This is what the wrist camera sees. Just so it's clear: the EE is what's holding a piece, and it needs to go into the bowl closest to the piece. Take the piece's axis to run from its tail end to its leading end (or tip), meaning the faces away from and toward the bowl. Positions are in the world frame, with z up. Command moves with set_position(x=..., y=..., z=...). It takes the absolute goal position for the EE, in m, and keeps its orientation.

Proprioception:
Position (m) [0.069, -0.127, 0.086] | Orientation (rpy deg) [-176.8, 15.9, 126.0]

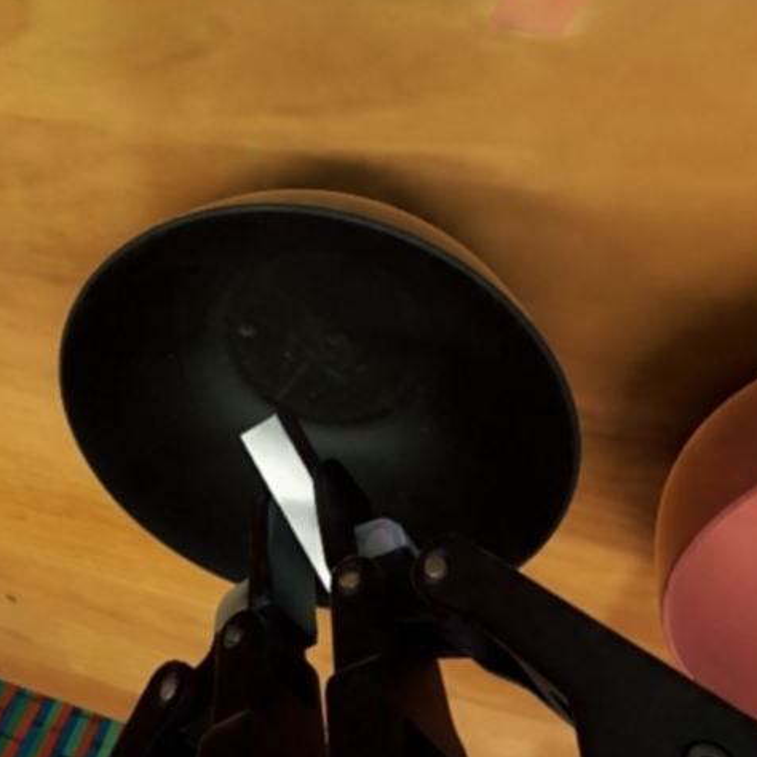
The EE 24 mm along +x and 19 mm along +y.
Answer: set_position(x=0.093, y=-0.108, z=0.086)
